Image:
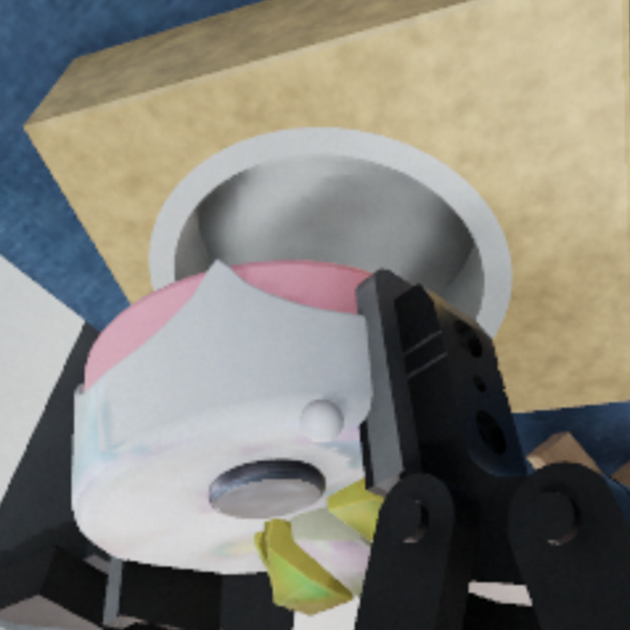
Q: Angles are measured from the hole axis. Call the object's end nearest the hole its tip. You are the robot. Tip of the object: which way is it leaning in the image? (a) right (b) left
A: b

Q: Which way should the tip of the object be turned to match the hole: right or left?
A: Right

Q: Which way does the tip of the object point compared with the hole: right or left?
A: Left

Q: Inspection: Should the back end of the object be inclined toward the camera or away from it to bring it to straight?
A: The back end should be inclined 11° toward the camera.

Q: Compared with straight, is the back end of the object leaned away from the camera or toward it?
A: Away from the camera

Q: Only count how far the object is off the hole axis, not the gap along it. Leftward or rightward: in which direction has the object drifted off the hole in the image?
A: Leftward

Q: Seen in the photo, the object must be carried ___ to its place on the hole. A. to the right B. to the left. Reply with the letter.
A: A

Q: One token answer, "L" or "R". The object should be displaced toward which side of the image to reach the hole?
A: R

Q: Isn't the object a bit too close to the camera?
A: Yes

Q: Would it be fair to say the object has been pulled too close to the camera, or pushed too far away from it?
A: pulled

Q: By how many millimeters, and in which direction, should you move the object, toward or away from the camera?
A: 6.8 mm away from the camera
